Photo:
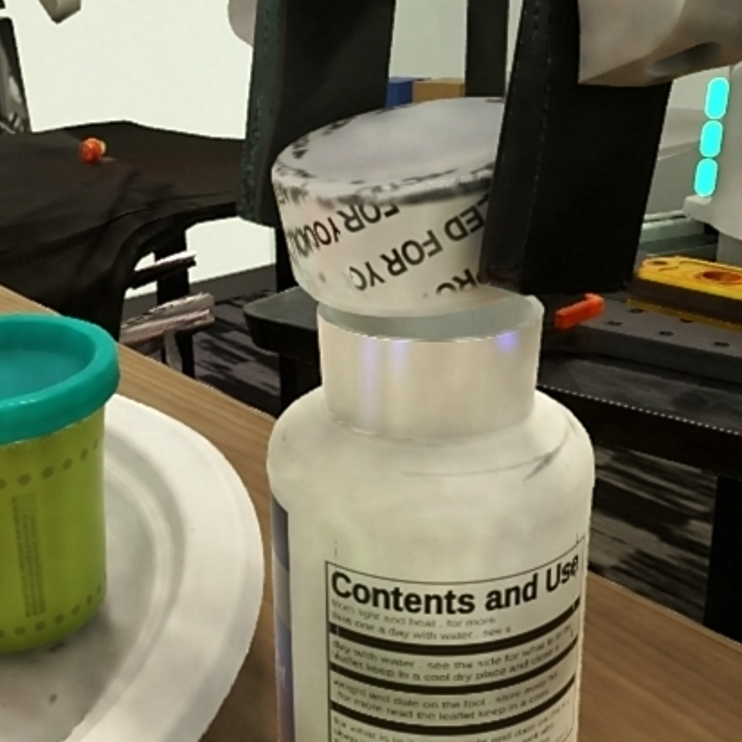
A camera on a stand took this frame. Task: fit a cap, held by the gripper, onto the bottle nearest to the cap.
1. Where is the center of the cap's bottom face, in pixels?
[431, 259]
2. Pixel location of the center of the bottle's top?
[427, 305]
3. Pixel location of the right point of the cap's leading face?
[574, 242]
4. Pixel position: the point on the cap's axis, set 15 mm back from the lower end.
[418, 156]
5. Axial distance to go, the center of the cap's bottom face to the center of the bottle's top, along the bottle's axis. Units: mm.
6 mm
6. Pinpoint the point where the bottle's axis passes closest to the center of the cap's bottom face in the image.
[428, 263]
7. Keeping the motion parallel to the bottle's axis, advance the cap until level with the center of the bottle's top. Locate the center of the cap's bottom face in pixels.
[431, 300]
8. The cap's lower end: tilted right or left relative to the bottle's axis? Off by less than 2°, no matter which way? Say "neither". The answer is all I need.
right
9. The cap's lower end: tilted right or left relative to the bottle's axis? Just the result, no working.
right
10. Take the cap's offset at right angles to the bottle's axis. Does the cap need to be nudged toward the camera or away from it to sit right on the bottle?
Toward it
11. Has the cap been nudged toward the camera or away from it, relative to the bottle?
Away from it
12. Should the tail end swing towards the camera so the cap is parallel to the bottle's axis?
no
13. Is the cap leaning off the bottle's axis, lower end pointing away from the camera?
yes
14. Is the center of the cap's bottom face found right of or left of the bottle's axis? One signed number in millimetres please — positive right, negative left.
0
